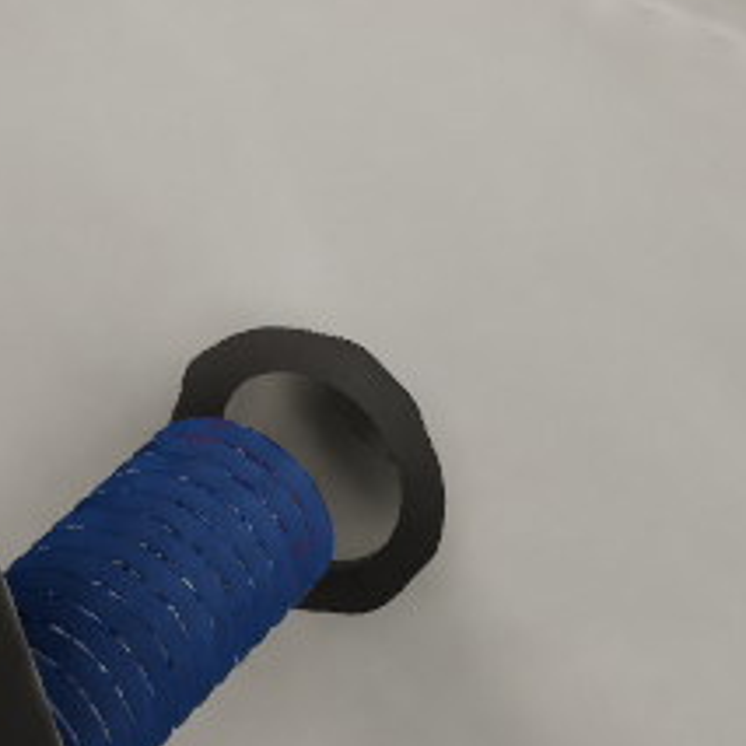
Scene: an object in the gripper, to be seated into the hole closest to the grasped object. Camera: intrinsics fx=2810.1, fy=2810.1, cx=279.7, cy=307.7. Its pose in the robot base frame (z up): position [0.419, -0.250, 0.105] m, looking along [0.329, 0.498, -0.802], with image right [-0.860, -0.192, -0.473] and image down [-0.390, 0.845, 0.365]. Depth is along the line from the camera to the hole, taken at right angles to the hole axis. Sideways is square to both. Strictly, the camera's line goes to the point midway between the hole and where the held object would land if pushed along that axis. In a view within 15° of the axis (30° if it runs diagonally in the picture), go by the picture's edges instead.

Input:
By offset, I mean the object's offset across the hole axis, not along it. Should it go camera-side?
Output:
No.
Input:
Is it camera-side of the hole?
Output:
Yes.
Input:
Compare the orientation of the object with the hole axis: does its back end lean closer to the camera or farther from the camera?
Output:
farther
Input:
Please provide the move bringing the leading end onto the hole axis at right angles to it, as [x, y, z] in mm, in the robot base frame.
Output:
[1.6, 4.2, 0.0]
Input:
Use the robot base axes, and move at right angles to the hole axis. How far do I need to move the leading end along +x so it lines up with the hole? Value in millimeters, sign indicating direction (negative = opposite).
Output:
1.6
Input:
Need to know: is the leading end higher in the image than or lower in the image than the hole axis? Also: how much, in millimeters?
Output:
higher, 0.6 mm
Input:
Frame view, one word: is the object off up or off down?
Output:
up
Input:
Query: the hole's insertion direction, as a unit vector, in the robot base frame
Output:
[0.00, 0.00, -1.00]
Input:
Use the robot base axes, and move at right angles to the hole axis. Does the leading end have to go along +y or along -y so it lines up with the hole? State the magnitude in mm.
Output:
+y, 4.2 mm
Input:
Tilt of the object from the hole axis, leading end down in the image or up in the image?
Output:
up
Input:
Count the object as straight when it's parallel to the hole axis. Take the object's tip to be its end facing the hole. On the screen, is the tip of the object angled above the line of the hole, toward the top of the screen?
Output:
Yes
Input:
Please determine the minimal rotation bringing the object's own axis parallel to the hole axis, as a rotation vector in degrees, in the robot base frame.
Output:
[7, -2, 0]
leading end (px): (238, 507)
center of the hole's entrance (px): (303, 472)
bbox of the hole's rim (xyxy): [208, 373, 401, 571]
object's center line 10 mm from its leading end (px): (82, 655)
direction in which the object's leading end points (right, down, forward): [0.52, -0.45, 0.72]
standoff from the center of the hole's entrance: 9.9 mm
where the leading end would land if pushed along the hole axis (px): (359, 402)
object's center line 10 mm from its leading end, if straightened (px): (96, 631)
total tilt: 8 degrees
